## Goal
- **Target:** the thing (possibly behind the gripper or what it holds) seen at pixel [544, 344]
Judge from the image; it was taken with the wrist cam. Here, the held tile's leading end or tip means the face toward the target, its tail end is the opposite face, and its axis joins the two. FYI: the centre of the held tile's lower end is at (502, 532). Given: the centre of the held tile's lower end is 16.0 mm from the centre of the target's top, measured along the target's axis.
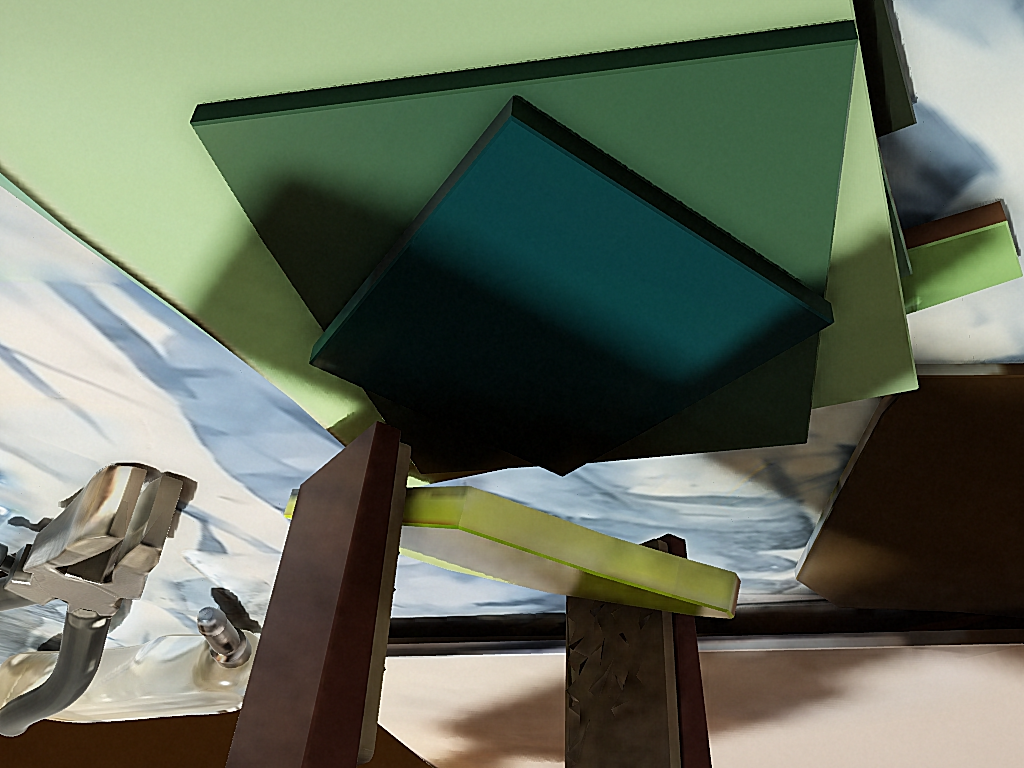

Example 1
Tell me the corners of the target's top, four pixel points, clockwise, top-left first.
(512, 115), (840, 324), (564, 479), (284, 361)

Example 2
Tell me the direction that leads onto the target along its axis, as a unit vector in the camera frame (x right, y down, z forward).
[0.07, -0.82, 0.57]

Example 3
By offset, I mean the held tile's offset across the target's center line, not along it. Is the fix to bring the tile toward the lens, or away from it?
Toward the lens, 25.6 mm.

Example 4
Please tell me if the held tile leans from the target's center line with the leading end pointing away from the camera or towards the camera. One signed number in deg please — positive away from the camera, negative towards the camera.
-17.8

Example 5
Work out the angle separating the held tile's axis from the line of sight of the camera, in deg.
83.1°

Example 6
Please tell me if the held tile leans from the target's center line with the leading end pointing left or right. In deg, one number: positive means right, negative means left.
+10.9

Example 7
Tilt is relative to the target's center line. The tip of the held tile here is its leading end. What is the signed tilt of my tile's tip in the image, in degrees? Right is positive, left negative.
10.9°

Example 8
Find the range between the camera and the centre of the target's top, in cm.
12.0 cm

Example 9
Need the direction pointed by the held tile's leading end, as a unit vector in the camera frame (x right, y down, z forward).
[0.26, -0.93, 0.28]
